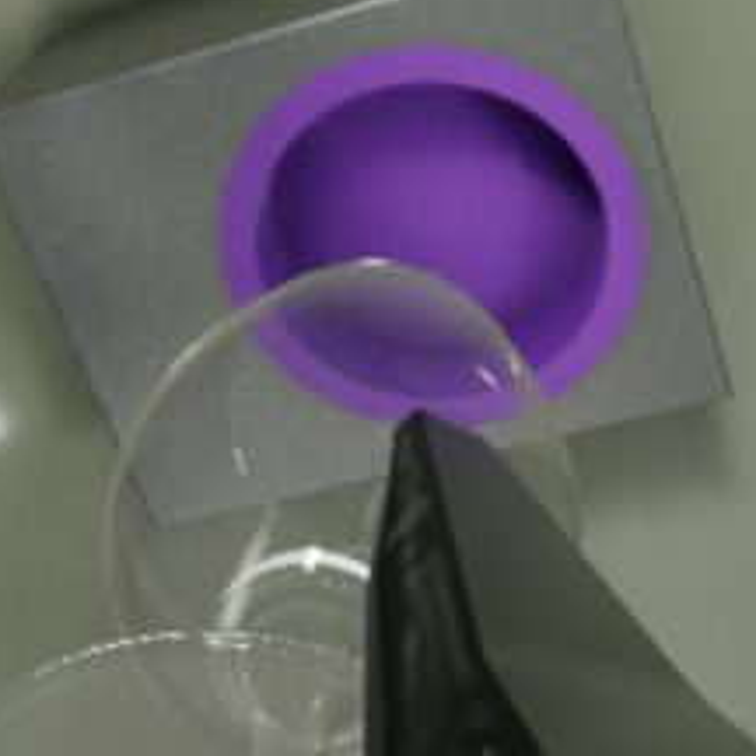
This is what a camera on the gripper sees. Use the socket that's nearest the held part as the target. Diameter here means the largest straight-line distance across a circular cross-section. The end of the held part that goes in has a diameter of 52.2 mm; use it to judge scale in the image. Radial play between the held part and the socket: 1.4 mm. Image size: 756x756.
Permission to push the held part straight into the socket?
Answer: No. Swing the held part's back end 14 deg farther from the camera, pivoting on its leading end. Shift the held part 5.7 mm right and 23.8 mm closer to the camera. Then guide it straight in.
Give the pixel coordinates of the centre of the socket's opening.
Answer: (430, 247)
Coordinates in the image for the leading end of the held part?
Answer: (374, 406)
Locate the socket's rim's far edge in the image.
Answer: (411, 397)
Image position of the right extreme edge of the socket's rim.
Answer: (606, 269)
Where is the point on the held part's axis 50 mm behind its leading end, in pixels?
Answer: (339, 548)
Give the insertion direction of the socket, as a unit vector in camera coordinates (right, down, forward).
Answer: [0.08, -0.35, 0.93]
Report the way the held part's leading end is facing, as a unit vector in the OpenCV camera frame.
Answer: [0.08, -0.11, 0.99]
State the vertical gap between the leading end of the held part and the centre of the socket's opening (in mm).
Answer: 9.4 mm
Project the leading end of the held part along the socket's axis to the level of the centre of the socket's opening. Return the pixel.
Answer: (378, 373)
